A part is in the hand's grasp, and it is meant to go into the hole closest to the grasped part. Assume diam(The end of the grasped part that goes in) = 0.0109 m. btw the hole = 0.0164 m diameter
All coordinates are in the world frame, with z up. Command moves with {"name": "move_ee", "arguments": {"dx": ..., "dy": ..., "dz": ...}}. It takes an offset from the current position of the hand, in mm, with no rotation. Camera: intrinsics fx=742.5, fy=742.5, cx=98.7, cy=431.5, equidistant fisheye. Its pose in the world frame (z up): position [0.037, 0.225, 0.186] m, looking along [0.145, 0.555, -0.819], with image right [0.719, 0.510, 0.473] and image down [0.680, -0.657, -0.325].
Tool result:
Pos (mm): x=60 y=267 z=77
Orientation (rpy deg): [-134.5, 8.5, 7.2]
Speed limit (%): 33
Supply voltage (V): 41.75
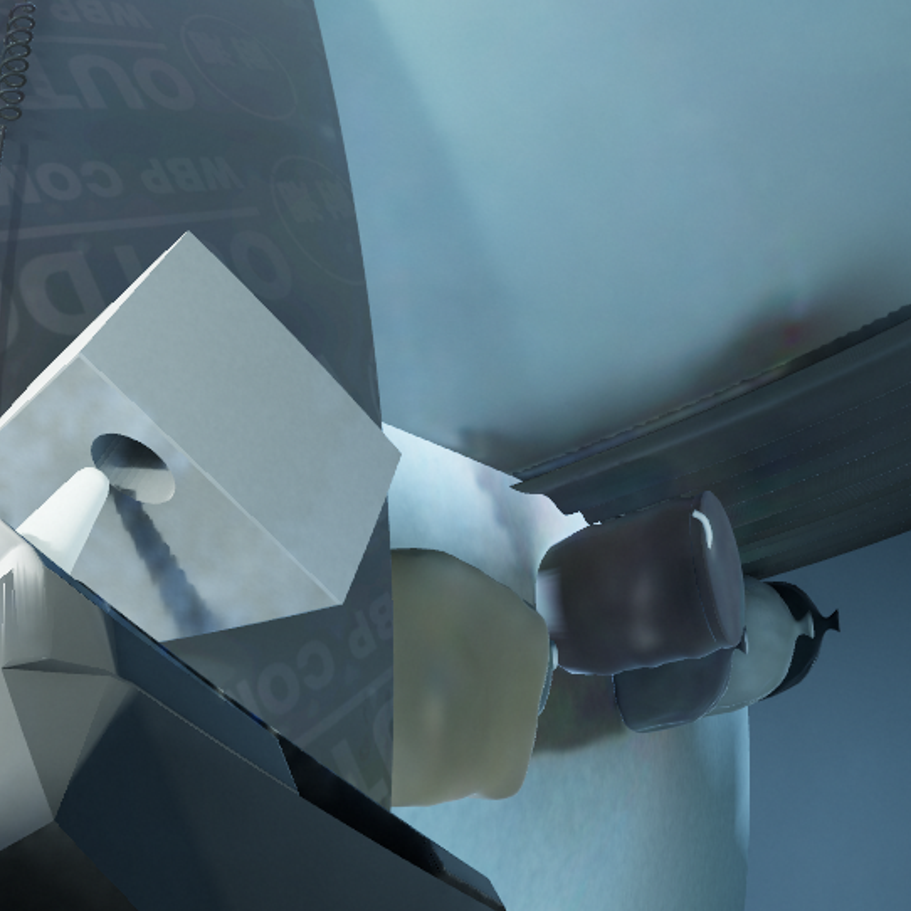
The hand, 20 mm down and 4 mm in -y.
{"name": "move_ee", "arguments": {"dx": 0, "dy": -4, "dz": -20}}
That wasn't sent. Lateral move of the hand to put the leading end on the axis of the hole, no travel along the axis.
{"name": "move_ee", "arguments": {"dx": 3, "dy": 0, "dz": 5}}
